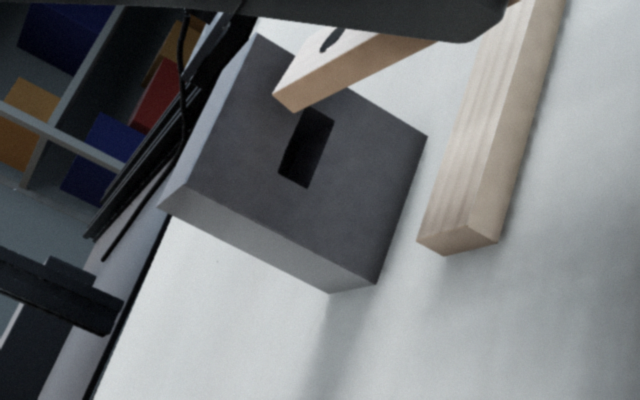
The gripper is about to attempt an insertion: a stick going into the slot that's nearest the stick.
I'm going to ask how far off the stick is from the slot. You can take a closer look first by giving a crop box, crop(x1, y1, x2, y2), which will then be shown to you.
crop(130, 0, 400, 270)
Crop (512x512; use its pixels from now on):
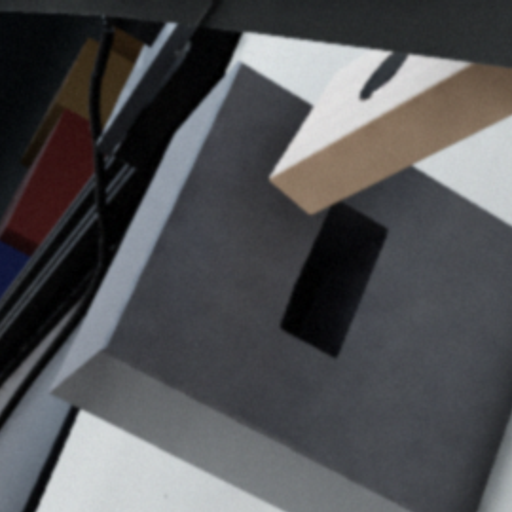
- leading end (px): x=322, y=143
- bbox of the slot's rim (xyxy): [277, 196, 389, 359]
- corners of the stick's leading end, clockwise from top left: x=335, y=71, x=376, y=108, x=309, y=217, x=266, y=180
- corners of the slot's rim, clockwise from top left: x=332, y=196, x=389, y=229, x=336, y=359, x=277, y=326
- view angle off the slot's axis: 29°
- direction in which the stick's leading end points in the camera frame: [-0.53, 0.15, 0.83]
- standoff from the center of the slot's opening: 13 mm
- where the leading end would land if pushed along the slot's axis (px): x=279, y=181
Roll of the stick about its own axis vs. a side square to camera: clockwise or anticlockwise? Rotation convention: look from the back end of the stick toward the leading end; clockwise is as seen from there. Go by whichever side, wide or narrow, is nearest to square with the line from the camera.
anticlockwise
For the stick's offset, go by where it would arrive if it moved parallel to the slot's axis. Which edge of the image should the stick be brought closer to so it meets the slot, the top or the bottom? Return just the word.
bottom
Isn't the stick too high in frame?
Yes
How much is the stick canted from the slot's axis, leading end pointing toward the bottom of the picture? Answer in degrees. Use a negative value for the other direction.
-2
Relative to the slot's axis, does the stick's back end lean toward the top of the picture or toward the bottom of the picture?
down
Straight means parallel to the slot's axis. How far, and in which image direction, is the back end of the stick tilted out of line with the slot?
7° to the right
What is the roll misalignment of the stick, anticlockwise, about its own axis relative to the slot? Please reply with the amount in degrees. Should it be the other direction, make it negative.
-8
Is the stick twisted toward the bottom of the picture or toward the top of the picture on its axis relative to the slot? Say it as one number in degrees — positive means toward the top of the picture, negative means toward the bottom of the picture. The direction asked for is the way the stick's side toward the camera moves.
8
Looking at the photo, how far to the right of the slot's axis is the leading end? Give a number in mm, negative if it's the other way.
-8
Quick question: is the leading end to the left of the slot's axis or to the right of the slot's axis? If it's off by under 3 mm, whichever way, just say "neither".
left
